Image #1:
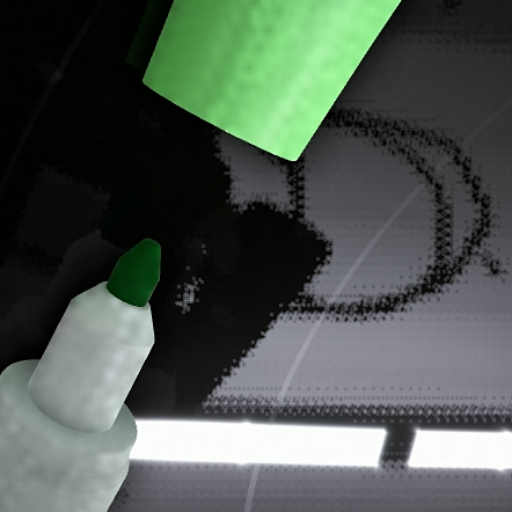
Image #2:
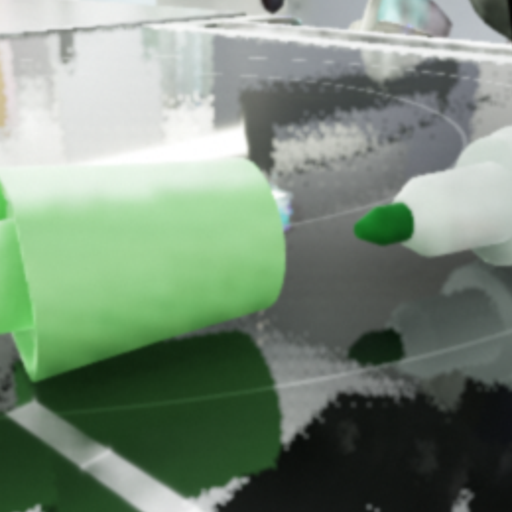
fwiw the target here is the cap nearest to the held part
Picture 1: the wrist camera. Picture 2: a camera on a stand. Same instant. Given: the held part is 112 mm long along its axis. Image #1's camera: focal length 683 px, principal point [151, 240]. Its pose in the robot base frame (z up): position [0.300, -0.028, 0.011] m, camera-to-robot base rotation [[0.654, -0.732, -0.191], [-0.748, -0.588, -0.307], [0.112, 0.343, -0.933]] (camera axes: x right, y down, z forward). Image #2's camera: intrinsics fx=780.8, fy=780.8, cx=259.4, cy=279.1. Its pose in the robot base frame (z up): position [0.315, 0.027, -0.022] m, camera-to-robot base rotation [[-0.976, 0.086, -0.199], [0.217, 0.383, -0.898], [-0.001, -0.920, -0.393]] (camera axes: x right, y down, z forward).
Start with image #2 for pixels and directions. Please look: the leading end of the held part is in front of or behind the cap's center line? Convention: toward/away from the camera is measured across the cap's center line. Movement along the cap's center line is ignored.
behind
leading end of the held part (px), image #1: [153, 241]
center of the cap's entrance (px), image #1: [219, 120]
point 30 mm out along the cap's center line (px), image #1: [77, 393]
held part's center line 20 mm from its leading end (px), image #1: [67, 410]
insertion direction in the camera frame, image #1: [0.44, -0.86, -0.26]
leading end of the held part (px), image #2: [356, 231]
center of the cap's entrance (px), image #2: [249, 234]
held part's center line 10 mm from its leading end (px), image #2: [431, 215]
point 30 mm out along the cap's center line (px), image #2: [481, 193]
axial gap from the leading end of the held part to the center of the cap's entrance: 13.1 mm
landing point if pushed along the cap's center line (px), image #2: [248, 251]
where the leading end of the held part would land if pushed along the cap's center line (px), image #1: [217, 118]
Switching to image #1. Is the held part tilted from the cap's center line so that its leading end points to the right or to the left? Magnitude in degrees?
0°
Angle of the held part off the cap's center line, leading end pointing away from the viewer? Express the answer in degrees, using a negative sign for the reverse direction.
1
